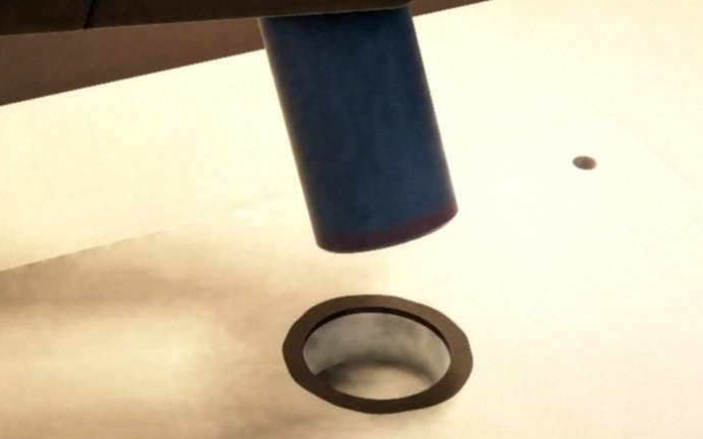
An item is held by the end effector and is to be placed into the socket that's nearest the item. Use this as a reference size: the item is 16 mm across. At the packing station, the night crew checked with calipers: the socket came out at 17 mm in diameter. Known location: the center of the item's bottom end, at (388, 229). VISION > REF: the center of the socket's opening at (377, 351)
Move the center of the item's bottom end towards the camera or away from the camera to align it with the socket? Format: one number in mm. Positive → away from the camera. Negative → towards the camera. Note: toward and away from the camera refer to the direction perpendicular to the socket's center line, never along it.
1.5

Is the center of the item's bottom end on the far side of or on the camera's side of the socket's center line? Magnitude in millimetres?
1.5 mm to the camera's side

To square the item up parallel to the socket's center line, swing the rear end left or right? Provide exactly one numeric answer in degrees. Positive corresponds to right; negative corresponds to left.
18

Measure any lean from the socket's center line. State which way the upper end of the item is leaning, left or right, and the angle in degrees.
Left, 18 degrees

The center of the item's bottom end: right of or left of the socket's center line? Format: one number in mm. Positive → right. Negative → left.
0.2

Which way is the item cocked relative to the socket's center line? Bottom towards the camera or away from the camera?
towards

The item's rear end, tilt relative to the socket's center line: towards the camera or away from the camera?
away
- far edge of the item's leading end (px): (397, 210)
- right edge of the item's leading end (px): (459, 213)
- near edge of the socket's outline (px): (373, 399)
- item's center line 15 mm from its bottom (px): (355, 99)
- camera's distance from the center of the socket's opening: 23.2 cm
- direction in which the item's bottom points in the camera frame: [0.23, 0.94, 0.25]
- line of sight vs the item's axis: 76°
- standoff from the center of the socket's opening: 18.3 mm
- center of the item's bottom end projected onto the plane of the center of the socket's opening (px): (378, 360)
